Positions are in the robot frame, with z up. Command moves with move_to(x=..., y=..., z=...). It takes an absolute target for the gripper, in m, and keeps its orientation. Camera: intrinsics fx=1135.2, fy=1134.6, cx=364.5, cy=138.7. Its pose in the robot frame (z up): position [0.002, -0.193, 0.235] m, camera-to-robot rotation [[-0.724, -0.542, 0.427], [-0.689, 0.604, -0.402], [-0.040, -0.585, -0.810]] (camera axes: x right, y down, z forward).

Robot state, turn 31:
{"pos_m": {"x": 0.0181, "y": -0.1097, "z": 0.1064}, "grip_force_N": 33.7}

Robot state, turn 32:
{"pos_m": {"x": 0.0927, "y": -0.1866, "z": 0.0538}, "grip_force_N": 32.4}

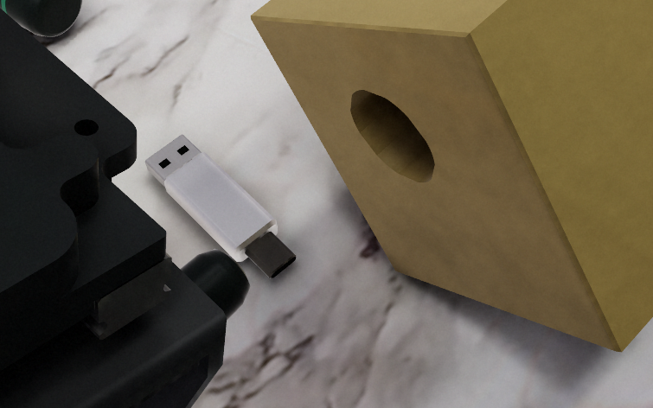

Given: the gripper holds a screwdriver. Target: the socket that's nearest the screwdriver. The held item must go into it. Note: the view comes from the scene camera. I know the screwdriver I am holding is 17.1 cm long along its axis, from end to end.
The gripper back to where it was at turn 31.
move_to(x=0.0181, y=-0.1097, z=0.1064)

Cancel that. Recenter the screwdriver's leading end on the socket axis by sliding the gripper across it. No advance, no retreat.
move_to(x=0.0930, y=-0.1866, z=0.0504)
